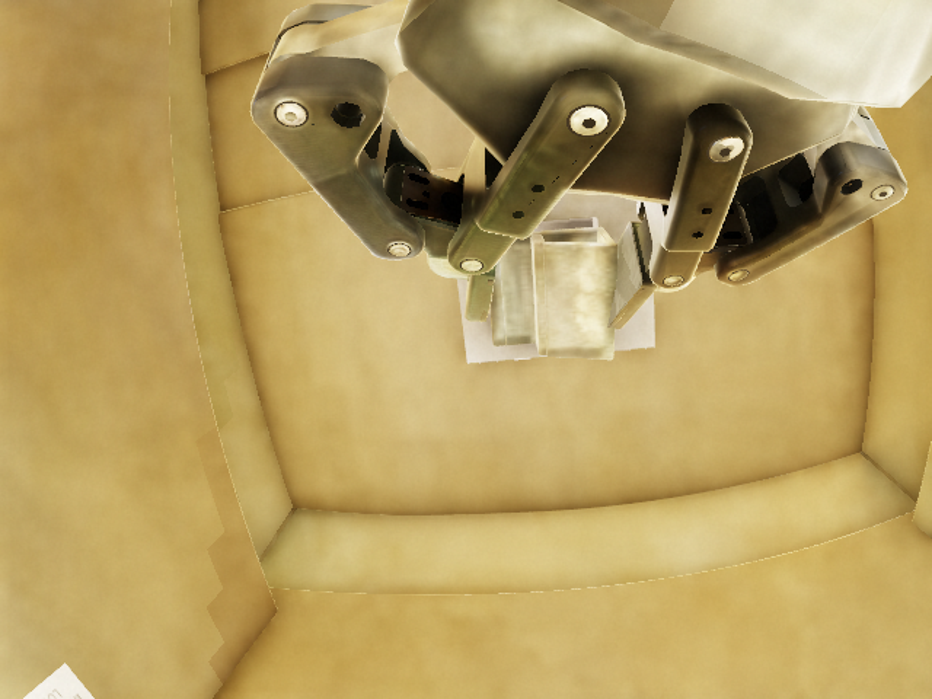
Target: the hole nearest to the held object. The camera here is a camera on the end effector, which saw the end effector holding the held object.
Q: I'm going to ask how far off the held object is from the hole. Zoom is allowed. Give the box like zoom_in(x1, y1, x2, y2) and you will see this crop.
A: zoom_in(430, 170, 670, 410)
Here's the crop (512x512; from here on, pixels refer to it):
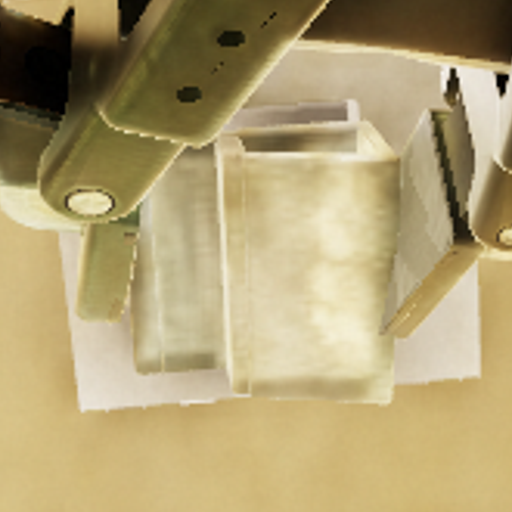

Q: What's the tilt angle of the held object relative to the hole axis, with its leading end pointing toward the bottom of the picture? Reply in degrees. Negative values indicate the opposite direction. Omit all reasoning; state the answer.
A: -15

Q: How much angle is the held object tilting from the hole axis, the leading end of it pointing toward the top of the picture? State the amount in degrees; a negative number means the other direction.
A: 15

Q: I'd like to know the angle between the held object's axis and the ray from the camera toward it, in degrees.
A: 26

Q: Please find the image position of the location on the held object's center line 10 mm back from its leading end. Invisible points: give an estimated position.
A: [256, 273]

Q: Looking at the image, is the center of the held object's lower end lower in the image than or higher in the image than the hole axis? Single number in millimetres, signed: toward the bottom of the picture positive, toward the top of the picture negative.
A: 1

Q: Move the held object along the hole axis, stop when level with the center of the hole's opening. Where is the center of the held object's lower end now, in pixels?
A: [241, 231]

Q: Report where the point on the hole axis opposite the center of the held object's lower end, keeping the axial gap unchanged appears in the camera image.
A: [260, 242]

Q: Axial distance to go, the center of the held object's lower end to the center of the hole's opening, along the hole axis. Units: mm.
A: Can't tell exactly from nearly end-on: probably 9 to 30 mm. A side view would settle it.

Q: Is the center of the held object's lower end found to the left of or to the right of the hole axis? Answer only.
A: left

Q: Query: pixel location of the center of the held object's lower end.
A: [248, 247]

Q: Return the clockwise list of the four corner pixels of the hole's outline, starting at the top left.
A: [123, 120], [357, 99], [372, 332], [148, 352]

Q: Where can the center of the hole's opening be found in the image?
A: [252, 227]

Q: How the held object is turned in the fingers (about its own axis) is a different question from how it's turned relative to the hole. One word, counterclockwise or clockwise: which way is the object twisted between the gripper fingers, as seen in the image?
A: counterclockwise
